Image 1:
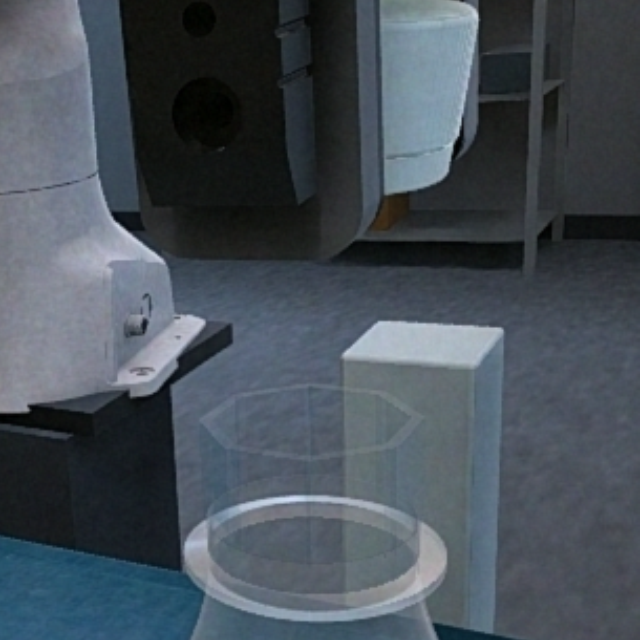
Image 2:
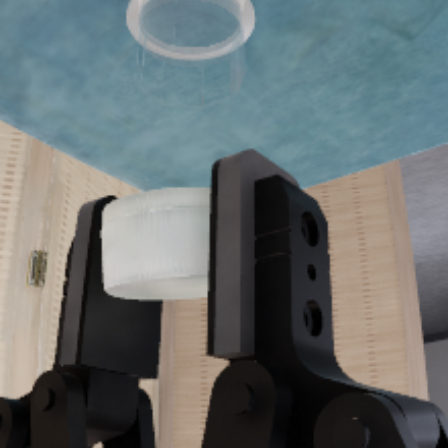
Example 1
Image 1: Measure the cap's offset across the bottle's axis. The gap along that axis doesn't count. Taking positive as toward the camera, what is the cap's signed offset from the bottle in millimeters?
+2.3 mm
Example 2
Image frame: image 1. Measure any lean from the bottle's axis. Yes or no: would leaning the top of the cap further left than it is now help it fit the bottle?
yes
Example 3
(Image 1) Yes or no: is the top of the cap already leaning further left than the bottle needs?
no
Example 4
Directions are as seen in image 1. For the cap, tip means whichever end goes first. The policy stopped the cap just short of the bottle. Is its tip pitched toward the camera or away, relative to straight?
Its tip is pitched away from the camera.
